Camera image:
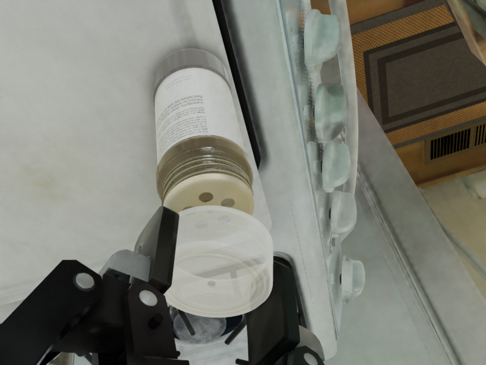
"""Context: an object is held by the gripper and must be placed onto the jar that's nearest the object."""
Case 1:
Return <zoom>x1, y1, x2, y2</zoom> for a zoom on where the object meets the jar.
<zoom>110, 90, 340, 320</zoom>
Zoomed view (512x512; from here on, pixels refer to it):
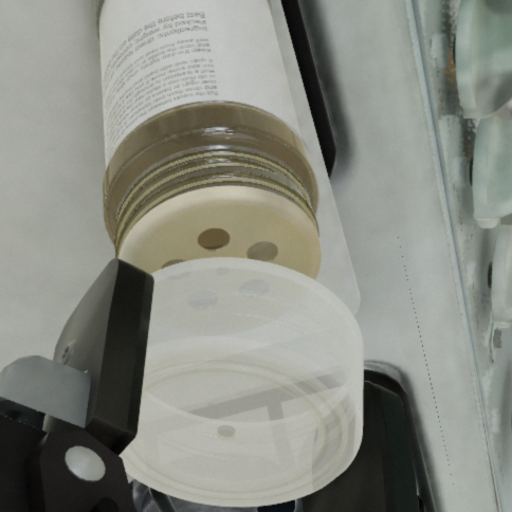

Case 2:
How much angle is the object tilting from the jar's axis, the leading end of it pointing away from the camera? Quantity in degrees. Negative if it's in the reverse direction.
1

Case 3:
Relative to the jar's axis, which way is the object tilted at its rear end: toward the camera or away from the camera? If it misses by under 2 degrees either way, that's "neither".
neither

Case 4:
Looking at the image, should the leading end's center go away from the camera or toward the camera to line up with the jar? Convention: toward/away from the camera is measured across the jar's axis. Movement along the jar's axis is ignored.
away

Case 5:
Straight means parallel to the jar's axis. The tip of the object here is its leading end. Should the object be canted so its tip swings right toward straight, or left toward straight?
Left

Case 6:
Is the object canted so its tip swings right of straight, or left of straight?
Right

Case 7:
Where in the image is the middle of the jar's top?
[222, 271]

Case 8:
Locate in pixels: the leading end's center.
[235, 347]

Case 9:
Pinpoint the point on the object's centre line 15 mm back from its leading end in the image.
[227, 418]

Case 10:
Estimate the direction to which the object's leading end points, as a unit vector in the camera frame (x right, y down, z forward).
[0.05, -0.67, 0.74]

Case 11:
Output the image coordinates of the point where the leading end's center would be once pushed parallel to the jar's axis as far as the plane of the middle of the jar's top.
[220, 243]

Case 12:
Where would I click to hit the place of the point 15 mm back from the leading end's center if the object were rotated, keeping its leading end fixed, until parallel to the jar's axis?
[246, 418]
